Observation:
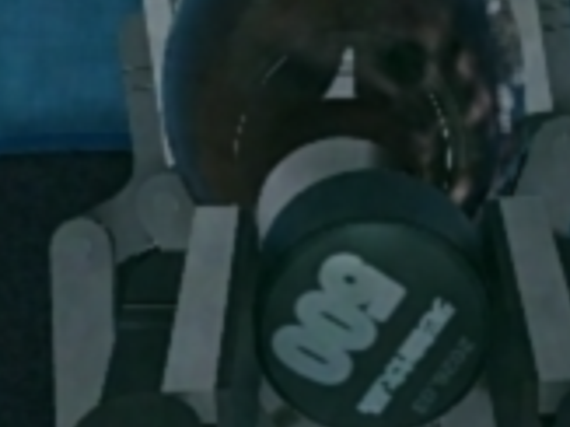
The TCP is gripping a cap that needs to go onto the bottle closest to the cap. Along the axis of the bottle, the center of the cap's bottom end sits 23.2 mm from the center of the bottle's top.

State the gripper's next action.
Shift the cap 3 mm left and 3 mm away from the camera. Then guide it straight on.
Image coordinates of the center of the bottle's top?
(343,218)
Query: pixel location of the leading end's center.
(370,273)
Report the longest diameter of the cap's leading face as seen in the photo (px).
226 px
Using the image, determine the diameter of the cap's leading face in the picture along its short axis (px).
204 px
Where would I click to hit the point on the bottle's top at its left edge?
(256,219)
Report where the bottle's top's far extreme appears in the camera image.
(344,296)
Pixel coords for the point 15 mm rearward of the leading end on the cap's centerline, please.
(373,330)
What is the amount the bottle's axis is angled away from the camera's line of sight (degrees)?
24°
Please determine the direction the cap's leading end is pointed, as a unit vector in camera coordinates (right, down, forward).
[0.00, -0.33, 0.95]
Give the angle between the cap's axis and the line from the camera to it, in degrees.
26°
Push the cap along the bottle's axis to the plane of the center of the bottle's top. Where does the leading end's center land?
(367,199)
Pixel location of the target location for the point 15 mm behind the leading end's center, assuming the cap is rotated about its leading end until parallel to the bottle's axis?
(372,331)
